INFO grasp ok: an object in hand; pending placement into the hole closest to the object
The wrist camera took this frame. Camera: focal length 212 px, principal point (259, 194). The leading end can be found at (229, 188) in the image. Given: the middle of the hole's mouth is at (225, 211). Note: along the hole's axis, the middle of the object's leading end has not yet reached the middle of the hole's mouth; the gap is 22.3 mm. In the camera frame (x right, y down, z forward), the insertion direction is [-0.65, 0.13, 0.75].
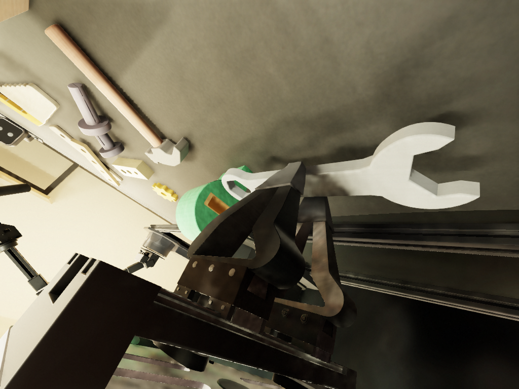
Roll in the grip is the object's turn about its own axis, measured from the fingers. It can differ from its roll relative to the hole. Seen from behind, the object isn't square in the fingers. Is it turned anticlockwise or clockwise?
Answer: clockwise

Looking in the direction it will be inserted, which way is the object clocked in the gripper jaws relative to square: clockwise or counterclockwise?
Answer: Clockwise

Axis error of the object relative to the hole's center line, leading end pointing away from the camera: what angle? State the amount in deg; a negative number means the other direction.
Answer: -1

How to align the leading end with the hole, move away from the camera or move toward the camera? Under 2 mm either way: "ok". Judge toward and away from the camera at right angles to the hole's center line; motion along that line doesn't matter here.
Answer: away

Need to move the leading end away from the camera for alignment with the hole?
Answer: yes

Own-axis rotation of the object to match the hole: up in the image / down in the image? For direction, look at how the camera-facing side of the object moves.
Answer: down

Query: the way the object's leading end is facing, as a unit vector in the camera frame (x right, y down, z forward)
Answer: [-0.69, 0.02, 0.73]

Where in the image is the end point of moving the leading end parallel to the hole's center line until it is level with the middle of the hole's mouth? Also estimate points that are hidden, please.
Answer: (217, 191)
